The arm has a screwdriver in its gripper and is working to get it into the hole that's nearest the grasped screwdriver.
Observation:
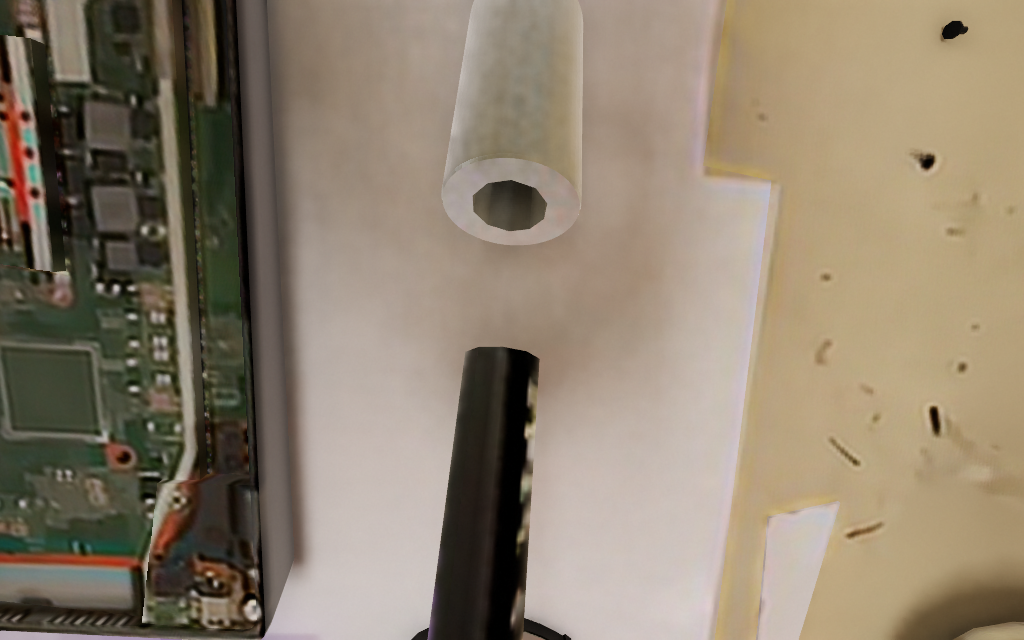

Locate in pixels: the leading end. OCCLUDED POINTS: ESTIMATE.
(503, 356)
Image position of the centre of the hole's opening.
(510, 207)
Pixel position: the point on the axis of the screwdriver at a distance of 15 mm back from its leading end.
(491, 482)
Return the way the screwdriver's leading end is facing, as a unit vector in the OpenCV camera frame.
[0.09, -0.96, 0.28]
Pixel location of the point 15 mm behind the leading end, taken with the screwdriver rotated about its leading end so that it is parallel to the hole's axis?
(493, 482)
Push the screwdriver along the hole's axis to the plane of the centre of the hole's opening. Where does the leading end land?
(515, 207)
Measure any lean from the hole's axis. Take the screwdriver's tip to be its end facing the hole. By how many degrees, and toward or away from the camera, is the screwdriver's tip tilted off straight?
6.8 degrees, toward the camera.
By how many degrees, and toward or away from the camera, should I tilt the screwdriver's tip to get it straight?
6.8 degrees, away from the camera.
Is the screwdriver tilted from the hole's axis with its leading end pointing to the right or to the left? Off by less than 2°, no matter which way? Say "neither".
neither
